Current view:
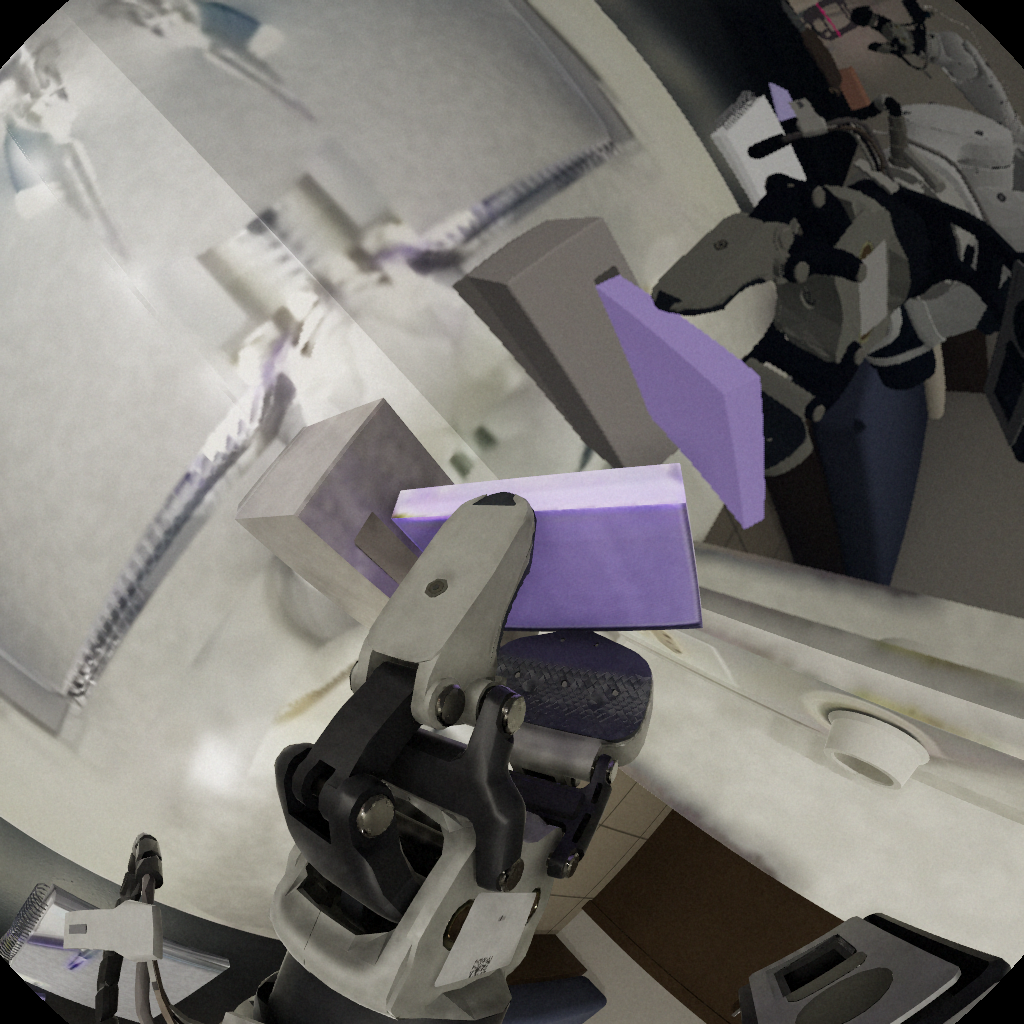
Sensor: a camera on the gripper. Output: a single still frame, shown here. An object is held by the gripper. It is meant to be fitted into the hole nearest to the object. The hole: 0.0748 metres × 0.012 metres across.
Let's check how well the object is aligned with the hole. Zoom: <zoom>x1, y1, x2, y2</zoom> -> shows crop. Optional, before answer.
<zoom>230, 180, 800, 750</zoom>
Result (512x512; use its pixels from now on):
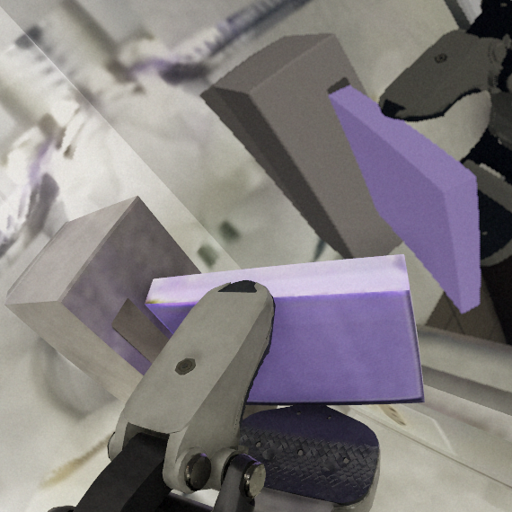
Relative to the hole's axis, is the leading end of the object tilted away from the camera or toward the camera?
Toward
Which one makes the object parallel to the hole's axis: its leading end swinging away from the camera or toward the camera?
Away
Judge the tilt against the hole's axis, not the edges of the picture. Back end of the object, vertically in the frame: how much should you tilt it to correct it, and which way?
5°, down
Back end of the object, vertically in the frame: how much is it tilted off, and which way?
5°, up
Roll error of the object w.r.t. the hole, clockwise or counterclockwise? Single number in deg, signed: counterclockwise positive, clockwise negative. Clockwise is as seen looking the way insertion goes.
+3
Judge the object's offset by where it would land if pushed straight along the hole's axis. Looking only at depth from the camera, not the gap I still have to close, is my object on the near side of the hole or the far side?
It's on the far side.
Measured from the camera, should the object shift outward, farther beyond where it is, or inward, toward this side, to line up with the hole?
Inward
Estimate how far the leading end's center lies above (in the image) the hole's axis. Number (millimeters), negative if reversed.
+8
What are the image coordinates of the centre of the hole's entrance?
[183, 371]
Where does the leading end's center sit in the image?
[201, 351]
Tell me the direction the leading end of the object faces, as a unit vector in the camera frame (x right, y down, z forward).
[-0.90, 0.08, 0.43]
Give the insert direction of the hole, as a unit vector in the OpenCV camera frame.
[-0.79, 0.03, 0.61]
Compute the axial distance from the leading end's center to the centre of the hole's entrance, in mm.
7 mm
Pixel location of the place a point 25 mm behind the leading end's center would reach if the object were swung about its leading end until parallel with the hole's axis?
[253, 355]
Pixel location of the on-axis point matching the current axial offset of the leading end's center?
[196, 373]
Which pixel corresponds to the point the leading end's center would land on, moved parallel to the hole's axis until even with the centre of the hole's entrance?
[188, 350]
